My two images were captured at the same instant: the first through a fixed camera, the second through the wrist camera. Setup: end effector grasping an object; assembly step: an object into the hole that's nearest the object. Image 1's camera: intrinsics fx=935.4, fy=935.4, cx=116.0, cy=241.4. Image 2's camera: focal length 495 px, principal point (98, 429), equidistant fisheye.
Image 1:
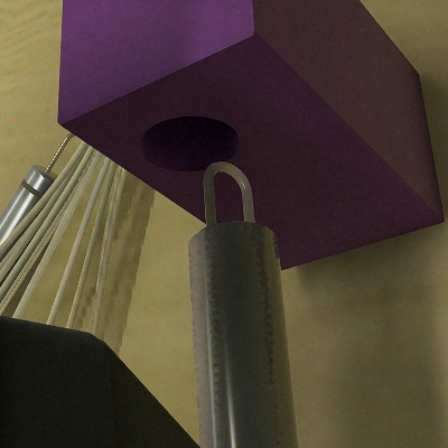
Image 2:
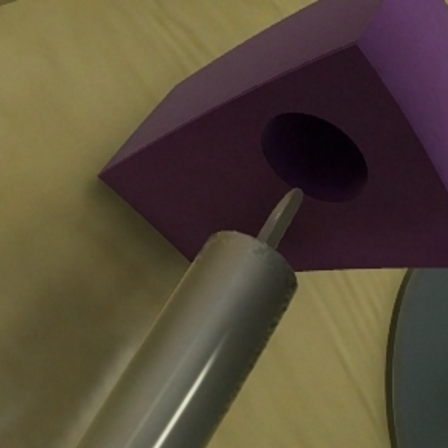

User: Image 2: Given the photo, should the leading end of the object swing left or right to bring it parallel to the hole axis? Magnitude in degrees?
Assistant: right, 1°

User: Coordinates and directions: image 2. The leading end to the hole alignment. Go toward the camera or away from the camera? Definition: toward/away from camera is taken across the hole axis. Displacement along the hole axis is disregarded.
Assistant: toward

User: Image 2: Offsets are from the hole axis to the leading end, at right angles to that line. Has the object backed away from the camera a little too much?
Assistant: Yes

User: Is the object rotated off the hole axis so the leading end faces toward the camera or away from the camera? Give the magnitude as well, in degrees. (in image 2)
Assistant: toward, 1°
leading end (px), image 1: (226, 163)
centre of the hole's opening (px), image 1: (189, 145)
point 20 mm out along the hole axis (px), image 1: (192, 230)
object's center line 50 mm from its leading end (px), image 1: (244, 393)
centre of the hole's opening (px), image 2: (313, 159)
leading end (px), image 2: (294, 192)
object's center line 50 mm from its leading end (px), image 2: (160, 417)
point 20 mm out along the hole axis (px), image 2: (266, 235)
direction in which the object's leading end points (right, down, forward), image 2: [0.53, -0.84, 0.05]
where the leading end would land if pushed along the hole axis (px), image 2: (299, 184)
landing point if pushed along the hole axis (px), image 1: (225, 152)

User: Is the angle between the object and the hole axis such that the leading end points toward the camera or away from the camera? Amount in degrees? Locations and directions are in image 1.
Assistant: away, 1°
